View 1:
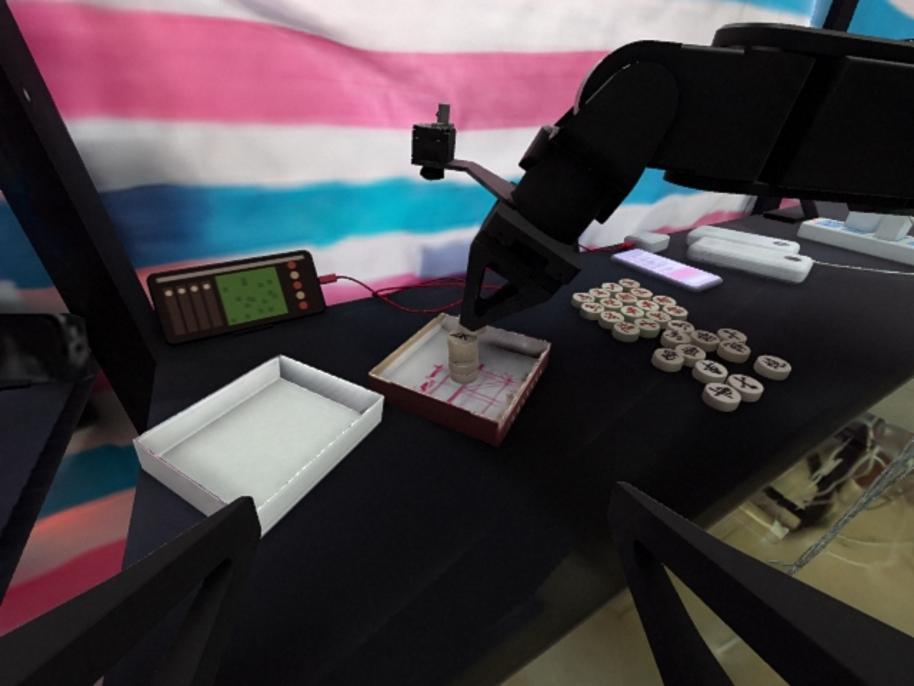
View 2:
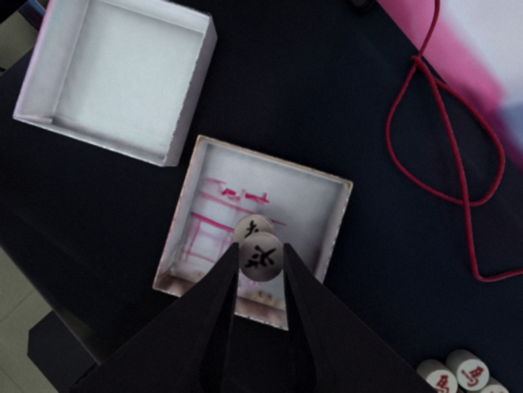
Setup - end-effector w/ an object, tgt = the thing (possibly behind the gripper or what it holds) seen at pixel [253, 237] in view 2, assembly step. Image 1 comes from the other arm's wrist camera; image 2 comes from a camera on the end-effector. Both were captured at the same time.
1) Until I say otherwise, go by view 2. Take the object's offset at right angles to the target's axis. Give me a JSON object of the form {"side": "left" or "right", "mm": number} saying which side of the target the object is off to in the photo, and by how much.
{"side": "right", "mm": 5.2}
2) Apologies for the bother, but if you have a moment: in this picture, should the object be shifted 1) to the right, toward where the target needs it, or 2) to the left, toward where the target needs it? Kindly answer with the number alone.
2
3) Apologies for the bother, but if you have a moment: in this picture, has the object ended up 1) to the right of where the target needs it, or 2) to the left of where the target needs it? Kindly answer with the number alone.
1
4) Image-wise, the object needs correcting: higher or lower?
Higher
